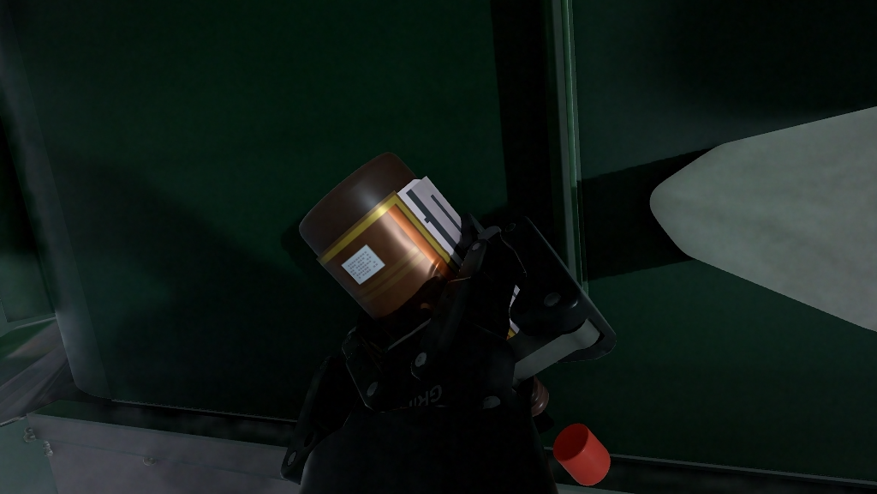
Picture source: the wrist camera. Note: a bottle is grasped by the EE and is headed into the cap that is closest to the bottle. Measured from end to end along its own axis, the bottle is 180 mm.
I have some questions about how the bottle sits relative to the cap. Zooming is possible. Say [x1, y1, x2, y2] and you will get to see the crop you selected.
[510, 380, 620, 490]
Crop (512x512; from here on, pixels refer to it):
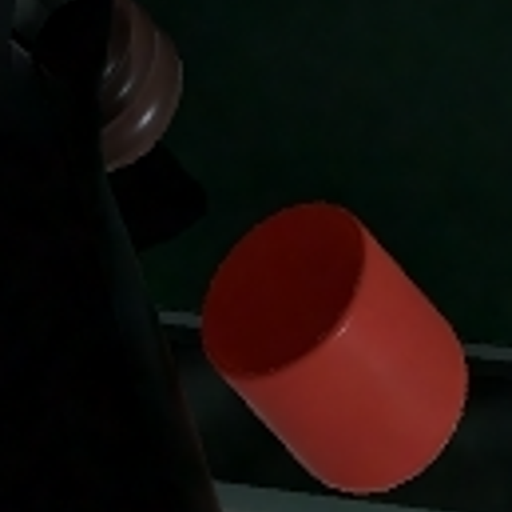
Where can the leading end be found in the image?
[114, 102]
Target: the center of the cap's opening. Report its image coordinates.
[280, 285]
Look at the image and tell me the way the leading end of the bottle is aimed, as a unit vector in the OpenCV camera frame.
[0.64, 0.74, 0.19]
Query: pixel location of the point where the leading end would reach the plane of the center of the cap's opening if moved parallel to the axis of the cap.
[251, 256]
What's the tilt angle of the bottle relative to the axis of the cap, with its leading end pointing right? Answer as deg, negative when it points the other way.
0
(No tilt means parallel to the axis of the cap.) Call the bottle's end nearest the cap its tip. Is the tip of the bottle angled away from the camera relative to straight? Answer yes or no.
yes
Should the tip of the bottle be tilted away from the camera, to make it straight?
No
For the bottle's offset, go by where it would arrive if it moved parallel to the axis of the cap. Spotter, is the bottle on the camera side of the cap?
No
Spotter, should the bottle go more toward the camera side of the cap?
Yes
